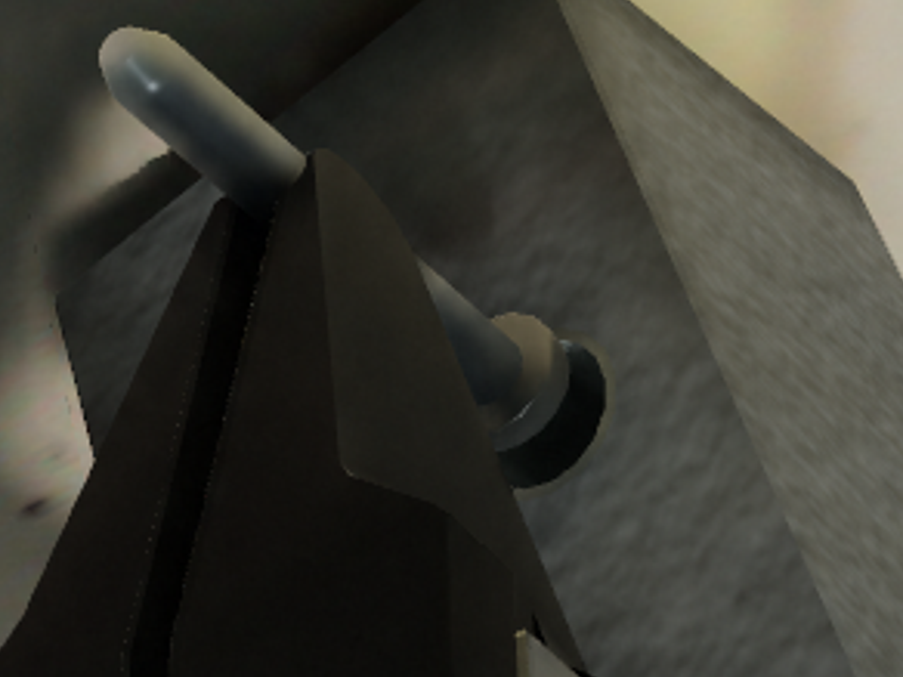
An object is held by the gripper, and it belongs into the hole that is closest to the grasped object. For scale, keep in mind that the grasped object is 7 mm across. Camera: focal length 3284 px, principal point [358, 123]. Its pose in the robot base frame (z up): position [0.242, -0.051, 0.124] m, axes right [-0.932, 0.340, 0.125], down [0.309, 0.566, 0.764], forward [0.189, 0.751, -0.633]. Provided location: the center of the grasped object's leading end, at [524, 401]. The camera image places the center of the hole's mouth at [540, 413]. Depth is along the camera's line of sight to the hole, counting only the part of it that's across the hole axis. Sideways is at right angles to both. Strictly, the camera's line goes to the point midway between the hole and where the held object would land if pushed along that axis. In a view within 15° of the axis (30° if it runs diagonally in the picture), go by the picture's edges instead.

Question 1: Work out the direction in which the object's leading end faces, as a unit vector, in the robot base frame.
[-0.28, 0.95, 0.12]
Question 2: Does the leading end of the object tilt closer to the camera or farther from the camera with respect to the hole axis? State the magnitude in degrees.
4° closer
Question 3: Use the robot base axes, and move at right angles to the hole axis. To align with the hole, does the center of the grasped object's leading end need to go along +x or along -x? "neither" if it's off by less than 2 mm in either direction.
neither
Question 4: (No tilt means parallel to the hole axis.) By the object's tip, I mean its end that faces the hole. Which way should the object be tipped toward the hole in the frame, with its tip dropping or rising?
rising
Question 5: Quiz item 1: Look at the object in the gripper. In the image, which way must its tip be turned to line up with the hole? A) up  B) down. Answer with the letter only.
A
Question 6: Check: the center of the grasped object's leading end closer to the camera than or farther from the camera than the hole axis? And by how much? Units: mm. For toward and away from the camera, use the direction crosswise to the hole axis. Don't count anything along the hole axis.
0.7 mm closer
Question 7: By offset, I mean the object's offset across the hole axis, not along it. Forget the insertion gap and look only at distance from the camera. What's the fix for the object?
Move it away from the camera.
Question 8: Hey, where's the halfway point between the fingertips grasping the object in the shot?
[320, 155]
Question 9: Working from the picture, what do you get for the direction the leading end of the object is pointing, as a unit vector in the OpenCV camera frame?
[0.60, 0.54, 0.59]
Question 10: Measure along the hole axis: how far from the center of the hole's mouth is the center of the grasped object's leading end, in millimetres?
2.2 mm
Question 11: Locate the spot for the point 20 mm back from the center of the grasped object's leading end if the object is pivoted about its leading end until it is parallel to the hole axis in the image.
[268, 236]
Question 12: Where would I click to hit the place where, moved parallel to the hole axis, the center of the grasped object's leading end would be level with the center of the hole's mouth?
[549, 417]
